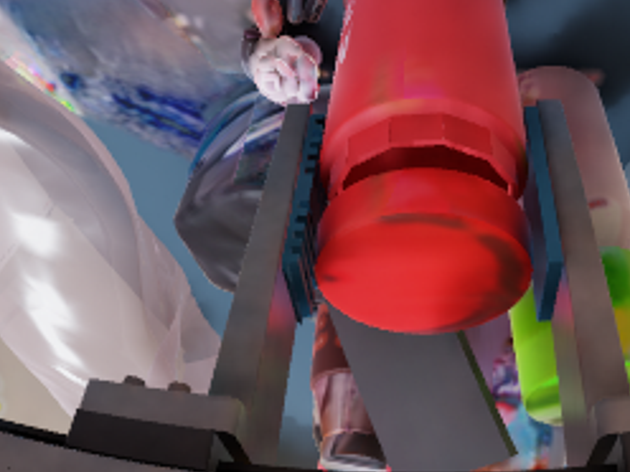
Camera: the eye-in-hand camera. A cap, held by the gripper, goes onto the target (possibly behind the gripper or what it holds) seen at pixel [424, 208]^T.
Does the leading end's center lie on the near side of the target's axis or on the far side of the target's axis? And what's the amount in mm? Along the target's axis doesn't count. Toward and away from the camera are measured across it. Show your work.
Leading end at (424, 238), target at (424, 208)
Gap along the axis ≈ 0.8 mm
Pushed straight on, it lands at (424, 235)
Its miss has a component of 27.2 px to the far side
Scale that way ≈ 2.91 px/mm
Offset = 27.2 / 2.91 = 9.3 mm
=> far side, 9.3 mm
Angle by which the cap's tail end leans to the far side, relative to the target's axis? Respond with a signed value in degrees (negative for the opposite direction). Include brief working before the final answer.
Leading end at (424, 238)
10 mm back along its center line: (423, 274)
If it were straight, that would be at (423, 273)
The difference has a component of 0.4 px to the far side
At about 2.7 px/mm, that's 0.4 / 2.7 = 0.1 mm
Its tail end leans asin(0.1 / 10) = 1° that way, so its leading end points to the near side
=> 1
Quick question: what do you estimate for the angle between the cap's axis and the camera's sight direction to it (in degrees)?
52°
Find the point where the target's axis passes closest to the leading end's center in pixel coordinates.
(424, 211)
